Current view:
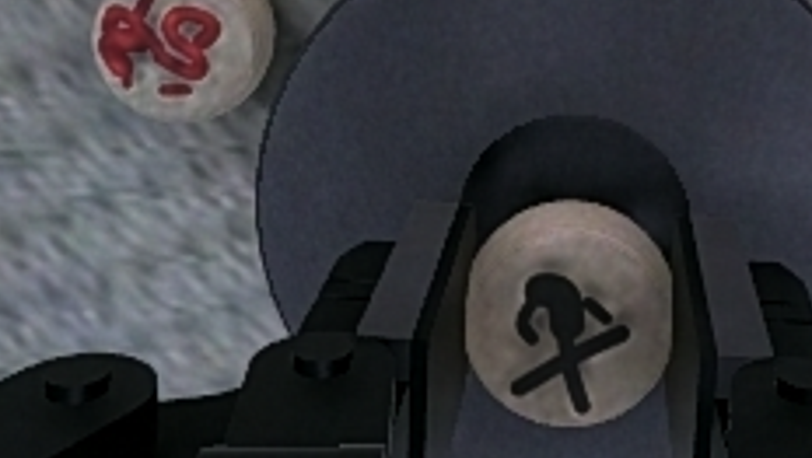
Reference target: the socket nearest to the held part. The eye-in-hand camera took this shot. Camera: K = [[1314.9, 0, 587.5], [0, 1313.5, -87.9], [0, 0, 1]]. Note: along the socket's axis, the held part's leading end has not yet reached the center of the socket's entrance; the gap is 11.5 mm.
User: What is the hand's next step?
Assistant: Swing the held part's tail end 4.2° away from the viewer, pivoting on its leading end. Shift the held part 3.2 mm toward the viewer. Then slide it straight in.

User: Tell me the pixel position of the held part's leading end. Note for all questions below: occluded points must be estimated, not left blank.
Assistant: (571, 291)

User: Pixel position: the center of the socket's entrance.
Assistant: (573, 223)

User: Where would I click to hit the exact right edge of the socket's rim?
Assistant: (690, 235)

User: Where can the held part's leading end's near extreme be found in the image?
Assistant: (580, 196)

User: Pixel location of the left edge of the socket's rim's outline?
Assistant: (458, 211)

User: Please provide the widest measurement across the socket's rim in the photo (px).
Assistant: 233 px

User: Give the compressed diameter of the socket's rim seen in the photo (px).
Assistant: 214 px

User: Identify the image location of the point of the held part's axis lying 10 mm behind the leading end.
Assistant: (568, 329)

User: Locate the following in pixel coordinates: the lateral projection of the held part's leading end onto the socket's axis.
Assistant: (569, 266)

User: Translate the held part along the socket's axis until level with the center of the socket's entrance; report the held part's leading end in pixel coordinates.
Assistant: (575, 247)

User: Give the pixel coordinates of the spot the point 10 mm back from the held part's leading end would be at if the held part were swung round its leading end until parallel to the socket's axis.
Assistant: (566, 335)
